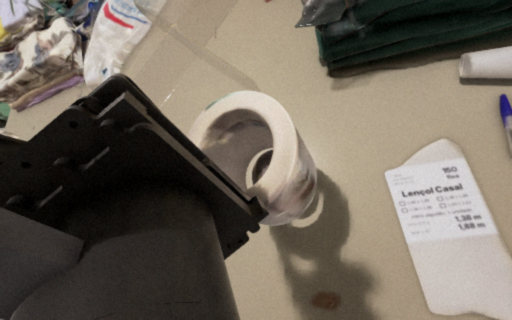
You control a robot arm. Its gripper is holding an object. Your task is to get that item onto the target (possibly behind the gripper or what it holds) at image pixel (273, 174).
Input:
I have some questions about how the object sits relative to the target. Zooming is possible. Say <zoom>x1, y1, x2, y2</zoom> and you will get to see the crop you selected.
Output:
<zoom>190, 120, 330, 260</zoom>
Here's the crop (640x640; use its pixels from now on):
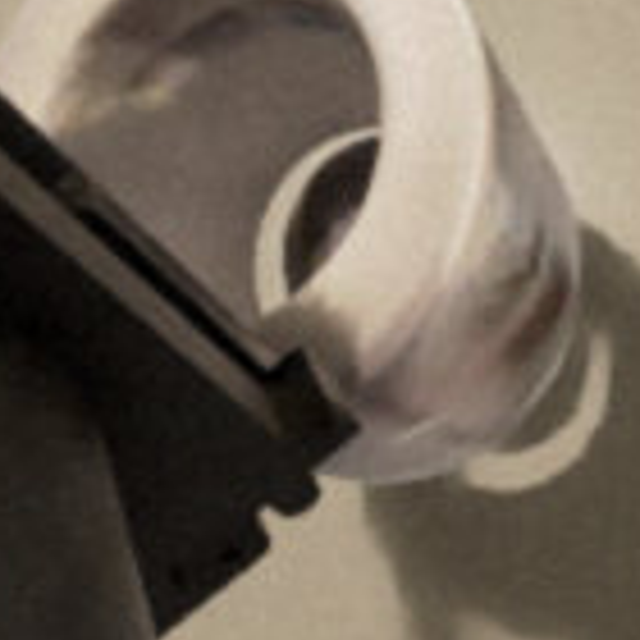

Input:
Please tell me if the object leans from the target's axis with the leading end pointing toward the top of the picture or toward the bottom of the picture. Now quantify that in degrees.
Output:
4.0 degrees down

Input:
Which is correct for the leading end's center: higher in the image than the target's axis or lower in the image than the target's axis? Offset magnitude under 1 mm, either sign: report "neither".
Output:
Lower

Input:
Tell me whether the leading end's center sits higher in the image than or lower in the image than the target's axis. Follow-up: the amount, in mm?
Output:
3.9 mm lower

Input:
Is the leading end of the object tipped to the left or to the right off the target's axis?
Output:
Right

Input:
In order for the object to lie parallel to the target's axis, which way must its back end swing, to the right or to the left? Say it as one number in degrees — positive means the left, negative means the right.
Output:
-3.1
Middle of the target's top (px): (383, 248)
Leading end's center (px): (374, 258)
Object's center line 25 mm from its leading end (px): (344, 234)
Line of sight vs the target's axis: 18.7 degrees
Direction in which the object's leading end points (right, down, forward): [0.38, 0.32, 0.87]
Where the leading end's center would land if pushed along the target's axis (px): (379, 262)
